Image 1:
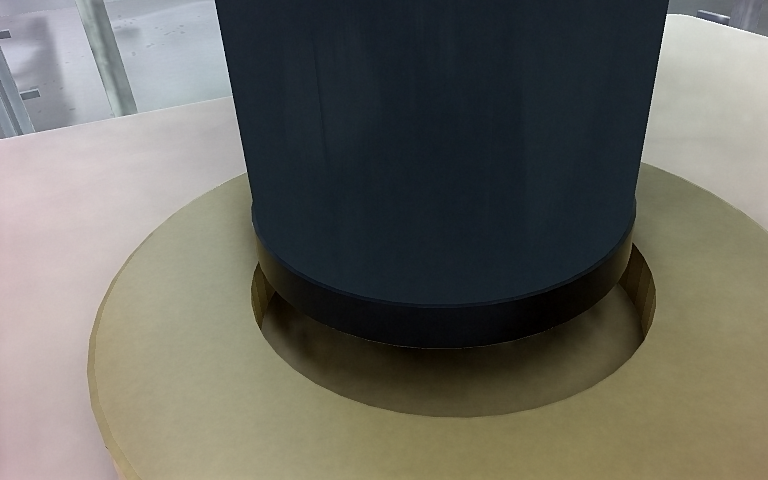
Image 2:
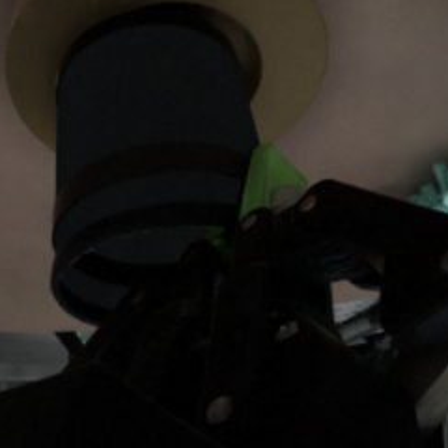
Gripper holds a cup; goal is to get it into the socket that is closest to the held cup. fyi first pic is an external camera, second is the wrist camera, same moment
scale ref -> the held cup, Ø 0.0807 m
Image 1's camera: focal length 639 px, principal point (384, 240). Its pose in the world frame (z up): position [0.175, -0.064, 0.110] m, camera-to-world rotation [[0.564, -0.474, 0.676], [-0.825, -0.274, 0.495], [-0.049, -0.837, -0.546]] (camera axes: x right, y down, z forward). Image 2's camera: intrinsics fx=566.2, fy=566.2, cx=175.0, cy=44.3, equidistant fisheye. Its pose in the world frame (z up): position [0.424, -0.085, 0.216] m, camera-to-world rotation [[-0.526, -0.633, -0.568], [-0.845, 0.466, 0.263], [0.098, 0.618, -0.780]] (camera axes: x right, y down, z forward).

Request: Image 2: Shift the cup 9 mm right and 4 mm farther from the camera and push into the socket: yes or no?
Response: Yes. It's already straight, so go ahead.
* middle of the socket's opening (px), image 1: (447, 265)
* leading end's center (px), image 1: (439, 224)
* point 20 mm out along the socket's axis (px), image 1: (447, 183)
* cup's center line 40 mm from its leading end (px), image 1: (437, 47)
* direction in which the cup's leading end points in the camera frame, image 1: [0.06, 0.82, 0.57]
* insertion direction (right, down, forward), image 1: [0.05, 0.84, 0.55]
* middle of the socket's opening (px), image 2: (170, 80)
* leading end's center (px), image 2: (149, 83)
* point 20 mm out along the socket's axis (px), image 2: (174, 112)
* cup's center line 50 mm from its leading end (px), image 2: (160, 174)
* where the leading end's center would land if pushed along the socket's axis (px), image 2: (148, 76)
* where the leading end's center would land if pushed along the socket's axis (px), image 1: (439, 240)

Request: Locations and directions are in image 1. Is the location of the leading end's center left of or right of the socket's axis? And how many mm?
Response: left, 2 mm

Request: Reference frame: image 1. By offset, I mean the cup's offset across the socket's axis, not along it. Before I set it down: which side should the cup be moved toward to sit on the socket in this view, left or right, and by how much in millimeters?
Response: Right, 2 millimeters

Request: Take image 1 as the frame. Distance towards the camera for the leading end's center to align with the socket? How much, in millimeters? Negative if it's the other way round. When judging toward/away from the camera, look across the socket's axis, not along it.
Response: 10

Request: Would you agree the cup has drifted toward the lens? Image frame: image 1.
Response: No
